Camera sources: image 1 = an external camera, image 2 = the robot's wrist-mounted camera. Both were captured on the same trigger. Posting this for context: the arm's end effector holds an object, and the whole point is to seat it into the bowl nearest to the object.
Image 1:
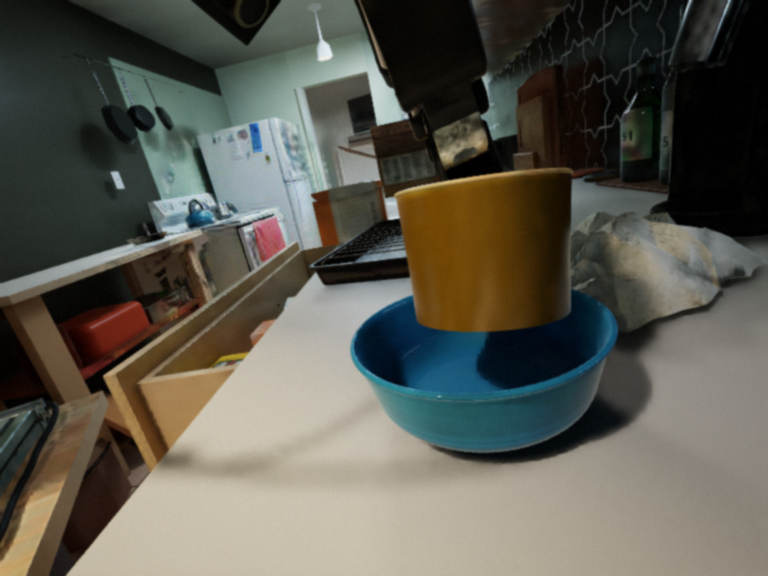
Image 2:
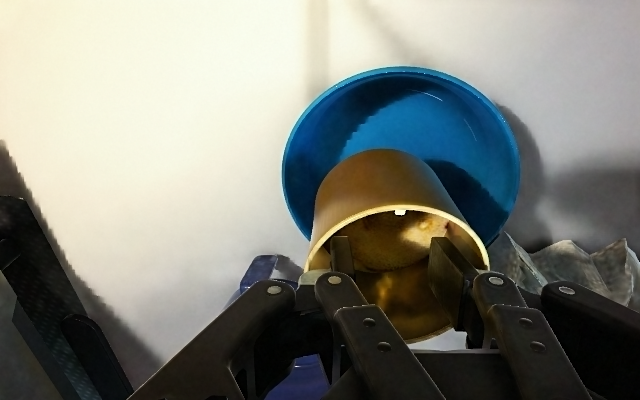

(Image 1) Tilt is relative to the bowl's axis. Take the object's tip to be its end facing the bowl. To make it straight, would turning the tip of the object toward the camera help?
No

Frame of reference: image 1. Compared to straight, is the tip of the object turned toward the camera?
Yes

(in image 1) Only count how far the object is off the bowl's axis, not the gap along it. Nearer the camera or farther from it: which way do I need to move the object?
Farther from it.

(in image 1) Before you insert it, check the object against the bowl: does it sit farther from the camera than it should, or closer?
Closer

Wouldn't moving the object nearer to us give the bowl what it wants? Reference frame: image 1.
No

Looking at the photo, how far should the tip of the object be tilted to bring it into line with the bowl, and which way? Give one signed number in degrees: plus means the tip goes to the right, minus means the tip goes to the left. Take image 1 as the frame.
3°

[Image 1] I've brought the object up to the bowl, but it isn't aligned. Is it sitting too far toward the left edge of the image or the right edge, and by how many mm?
The right edge, 8.5 mm
